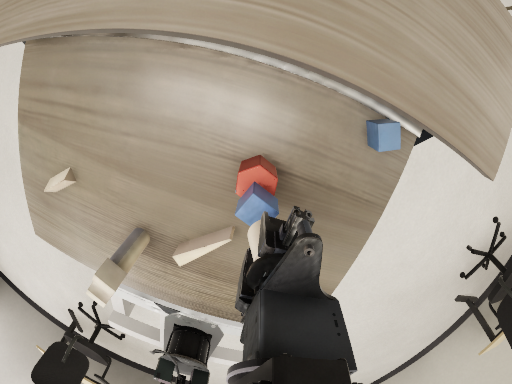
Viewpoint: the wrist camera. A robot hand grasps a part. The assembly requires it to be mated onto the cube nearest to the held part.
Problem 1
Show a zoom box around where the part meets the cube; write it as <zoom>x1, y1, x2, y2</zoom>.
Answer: <zoom>230, 160, 350, 280</zoom>
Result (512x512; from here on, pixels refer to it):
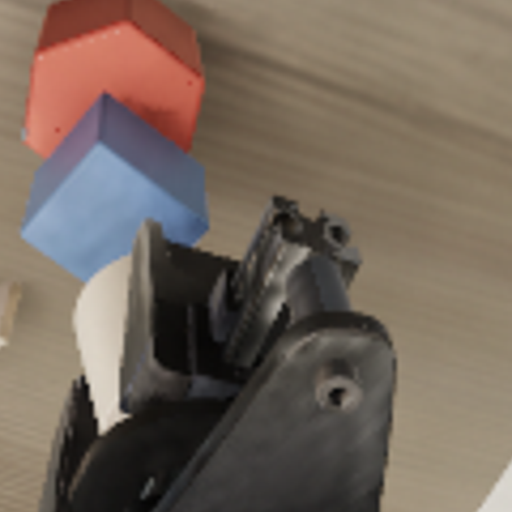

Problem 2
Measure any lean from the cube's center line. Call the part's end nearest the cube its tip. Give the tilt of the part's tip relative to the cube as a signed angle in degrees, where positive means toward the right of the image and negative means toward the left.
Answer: -13°

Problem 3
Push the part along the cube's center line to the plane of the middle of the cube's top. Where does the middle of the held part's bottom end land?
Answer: [152, 245]

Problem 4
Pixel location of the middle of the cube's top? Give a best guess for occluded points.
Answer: [114, 233]

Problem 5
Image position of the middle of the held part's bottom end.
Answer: [152, 313]

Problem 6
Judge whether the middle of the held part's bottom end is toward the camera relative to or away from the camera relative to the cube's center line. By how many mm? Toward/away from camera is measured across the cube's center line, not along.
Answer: Away, 2.8 mm

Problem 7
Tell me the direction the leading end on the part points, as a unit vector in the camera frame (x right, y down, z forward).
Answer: [-0.19, -0.48, 0.86]

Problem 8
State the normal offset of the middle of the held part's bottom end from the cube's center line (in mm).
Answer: 8.2 mm
